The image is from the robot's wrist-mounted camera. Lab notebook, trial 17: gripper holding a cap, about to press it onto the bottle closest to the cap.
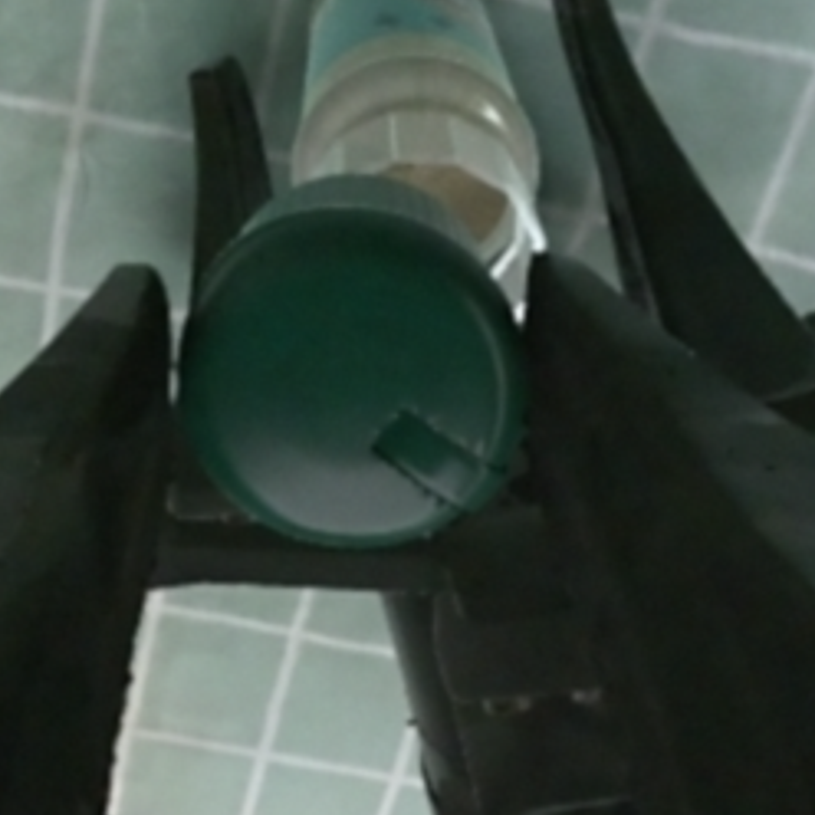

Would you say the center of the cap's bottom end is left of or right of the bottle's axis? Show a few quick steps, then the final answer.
Leading end at (355, 301), bottle at (419, 265)
Gap along the axis ≈ 4.4 mm
Pushed straight on, it lands at (355, 282)
Its miss has a component of 64.7 px left
Scale that way ≈ 7.89 px/mm
Offset = 64.7 / 7.89 = 8.2 mm
Answer: Left

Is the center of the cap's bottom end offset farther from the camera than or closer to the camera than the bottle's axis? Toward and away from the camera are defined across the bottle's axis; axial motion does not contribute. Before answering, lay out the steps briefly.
Leading end at (355, 301), bottle at (419, 265)
Gap along the axis ≈ 4.4 mm
Pushed straight on, it lands at (355, 282)
Its miss has a component of 14.7 px farther from the camera
Scale that way ≈ 6.86 px/mm
Offset = 14.7 / 6.86 = 2.1 mm
Answer: Farther

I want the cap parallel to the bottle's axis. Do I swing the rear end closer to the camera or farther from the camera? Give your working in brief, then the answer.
If it were straight, the cap would be seen about 33° from end-on
It's seen about 23° from end-on
Its rear end leans 33 - 23 = 10° closer to the camera, so its leading end points farther from the camera
Answer: Farther

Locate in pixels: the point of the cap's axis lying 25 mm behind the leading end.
(354, 404)

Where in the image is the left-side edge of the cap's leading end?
(221, 306)

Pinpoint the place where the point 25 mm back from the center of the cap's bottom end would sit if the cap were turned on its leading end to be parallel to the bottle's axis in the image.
(354, 443)
